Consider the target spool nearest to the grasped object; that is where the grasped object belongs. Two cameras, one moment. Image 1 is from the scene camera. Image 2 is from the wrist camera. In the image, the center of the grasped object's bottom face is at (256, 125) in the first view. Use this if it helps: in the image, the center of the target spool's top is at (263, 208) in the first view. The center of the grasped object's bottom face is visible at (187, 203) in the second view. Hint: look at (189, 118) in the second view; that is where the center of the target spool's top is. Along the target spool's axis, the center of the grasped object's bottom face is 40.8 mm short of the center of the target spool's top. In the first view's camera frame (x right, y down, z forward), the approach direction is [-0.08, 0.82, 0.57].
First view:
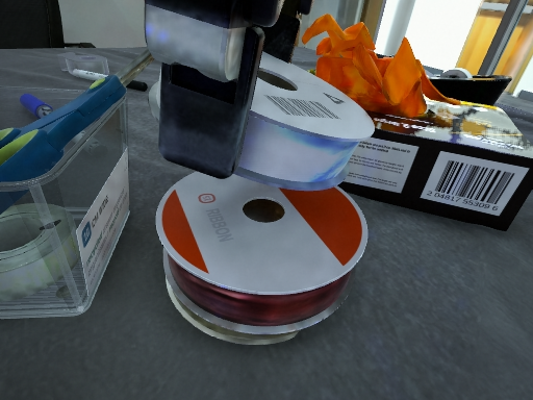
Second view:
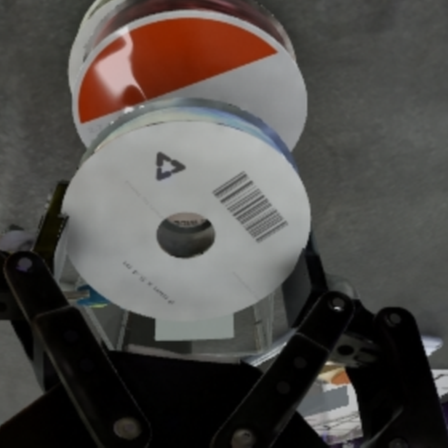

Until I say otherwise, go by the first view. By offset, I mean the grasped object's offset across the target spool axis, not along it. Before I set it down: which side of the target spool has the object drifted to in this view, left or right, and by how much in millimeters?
Left, 6 millimeters

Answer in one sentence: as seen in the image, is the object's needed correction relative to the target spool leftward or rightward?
Its needed correction is rightward.

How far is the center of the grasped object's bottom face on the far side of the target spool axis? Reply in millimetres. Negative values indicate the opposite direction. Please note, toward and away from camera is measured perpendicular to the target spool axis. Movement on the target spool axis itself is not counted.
0

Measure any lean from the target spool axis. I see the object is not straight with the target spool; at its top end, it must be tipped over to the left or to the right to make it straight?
It must be tipped to the left.

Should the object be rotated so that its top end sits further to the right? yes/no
no
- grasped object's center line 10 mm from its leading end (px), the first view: (264, 102)
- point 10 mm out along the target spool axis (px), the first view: (265, 190)
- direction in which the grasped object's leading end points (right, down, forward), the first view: [-0.36, 0.75, 0.55]
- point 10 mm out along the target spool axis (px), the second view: (189, 134)
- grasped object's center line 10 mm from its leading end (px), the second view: (187, 219)
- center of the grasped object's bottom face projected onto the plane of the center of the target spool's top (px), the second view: (188, 130)
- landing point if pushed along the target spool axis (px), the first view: (250, 207)

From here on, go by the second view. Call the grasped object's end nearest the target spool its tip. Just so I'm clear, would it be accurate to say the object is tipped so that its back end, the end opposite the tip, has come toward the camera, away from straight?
Yes

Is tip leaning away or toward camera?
away

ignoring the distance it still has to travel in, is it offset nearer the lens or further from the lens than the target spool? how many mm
further from the lens, 6 mm

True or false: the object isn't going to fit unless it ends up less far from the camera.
True
